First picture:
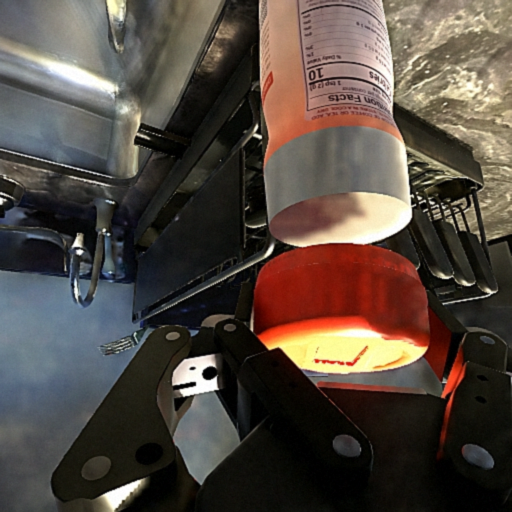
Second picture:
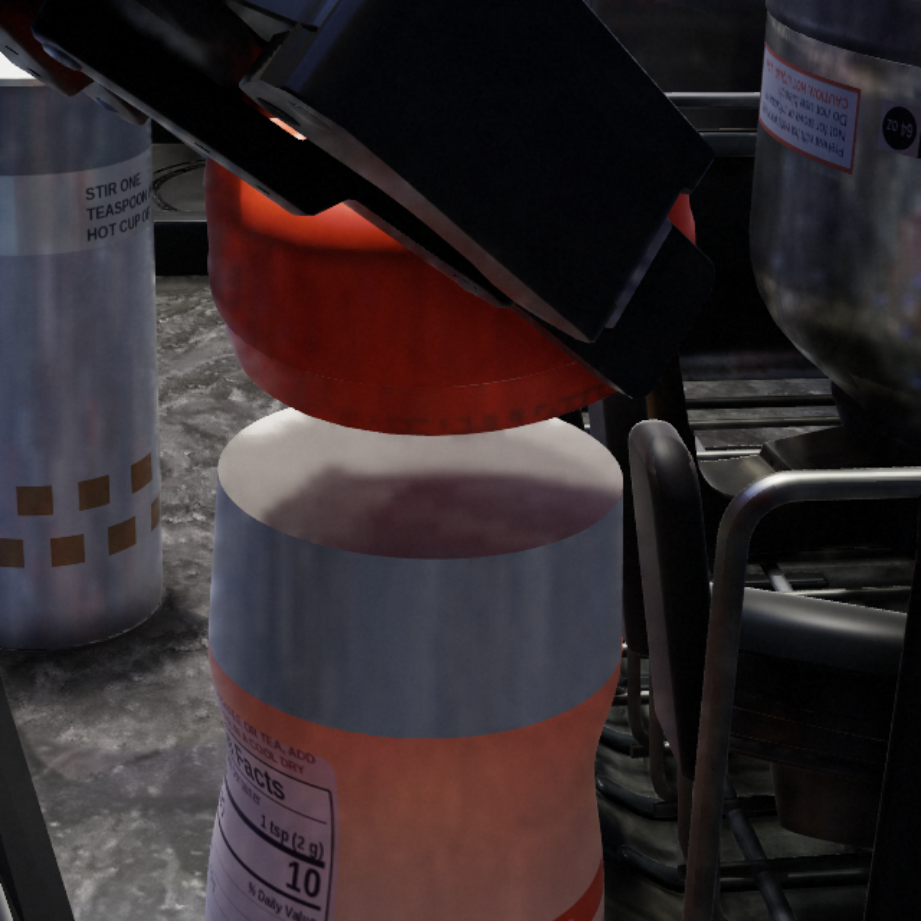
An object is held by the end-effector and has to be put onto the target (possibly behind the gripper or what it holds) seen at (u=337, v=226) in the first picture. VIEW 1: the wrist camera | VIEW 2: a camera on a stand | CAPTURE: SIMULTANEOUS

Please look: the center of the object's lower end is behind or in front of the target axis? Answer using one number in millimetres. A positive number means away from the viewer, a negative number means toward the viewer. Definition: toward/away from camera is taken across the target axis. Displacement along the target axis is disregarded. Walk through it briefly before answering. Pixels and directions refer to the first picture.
The first picture: leading end at [333, 283], target at [337, 226]
The second picture: leading end at [456, 309], target at [421, 466]
Let g be the gap along the axis, d the offset away from the first picture's camera, and s the offset to the right in the first picture
s ≈ -3.9 mm
In the first picture it looks 26.5 mm out along the axis: 0.92 g + 0.39 d = 26.5
In the second picture it looks 4.7 mm across the axis (right is positive): 0.6 d - 0.8 s = 4.7
Solving: g = 27.7 mm, d = 2.6 mm
So: 2.6
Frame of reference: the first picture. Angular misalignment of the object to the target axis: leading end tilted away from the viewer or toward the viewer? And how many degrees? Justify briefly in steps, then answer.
If it were straight, the object would be seen about 77° from end-on
It's seen about 64° from end-on
Its rear end leans 77 - 64 = 13° toward the viewer, so its leading end points away from the viewer
So: 13° away
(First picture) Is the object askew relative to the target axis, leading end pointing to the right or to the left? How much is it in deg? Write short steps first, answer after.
Leading end at [333, 283]
30 mm back along its center line: [336, 347]
If it were straight, that would be at [339, 349]
The difference has a component of 1.9 px to the left
At about 2.37 px/mm, that's 1.9 / 2.37 = 0.8 mm
Its rear end leans asin(0.8 / 30) = 2° that way, so its leading end points to the right
So: 2° right
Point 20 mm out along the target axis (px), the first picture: [340, 265]
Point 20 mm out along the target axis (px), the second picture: [425, 352]
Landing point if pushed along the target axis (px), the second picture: [450, 468]
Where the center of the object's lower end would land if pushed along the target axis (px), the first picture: [329, 229]
